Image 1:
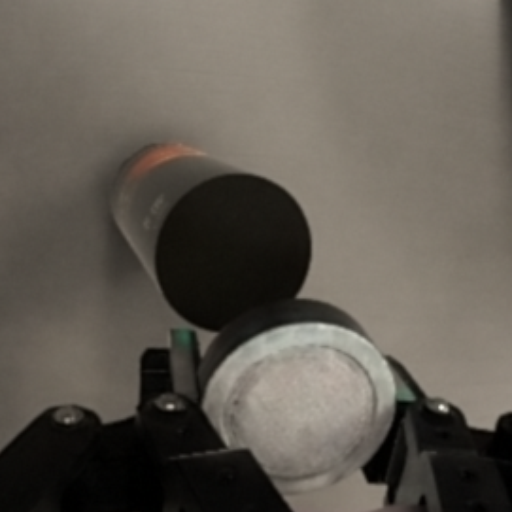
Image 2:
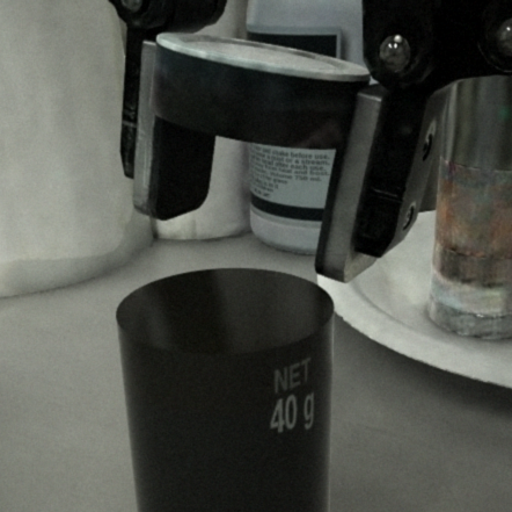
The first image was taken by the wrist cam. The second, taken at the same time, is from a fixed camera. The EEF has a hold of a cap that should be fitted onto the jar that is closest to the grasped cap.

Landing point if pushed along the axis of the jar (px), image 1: (247, 336)
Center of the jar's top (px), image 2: (225, 305)
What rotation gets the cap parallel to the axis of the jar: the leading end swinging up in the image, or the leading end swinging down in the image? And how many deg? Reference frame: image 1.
Down, 5 degrees
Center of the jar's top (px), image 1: (236, 255)
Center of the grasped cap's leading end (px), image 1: (288, 385)
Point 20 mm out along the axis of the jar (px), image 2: (221, 199)
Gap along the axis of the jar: 29 mm
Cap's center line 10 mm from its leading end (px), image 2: (262, 68)
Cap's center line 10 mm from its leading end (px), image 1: (297, 410)
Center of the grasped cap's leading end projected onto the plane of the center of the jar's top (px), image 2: (257, 265)
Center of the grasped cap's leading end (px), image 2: (254, 122)
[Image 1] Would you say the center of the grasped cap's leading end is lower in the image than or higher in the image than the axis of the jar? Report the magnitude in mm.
Lower, 21 mm
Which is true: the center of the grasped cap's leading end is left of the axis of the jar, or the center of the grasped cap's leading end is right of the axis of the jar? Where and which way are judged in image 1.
Right
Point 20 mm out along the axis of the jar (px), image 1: (263, 278)
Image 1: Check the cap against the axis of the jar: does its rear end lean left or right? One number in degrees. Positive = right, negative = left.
-9
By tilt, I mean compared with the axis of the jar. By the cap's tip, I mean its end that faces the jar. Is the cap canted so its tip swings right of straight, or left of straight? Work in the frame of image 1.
Right
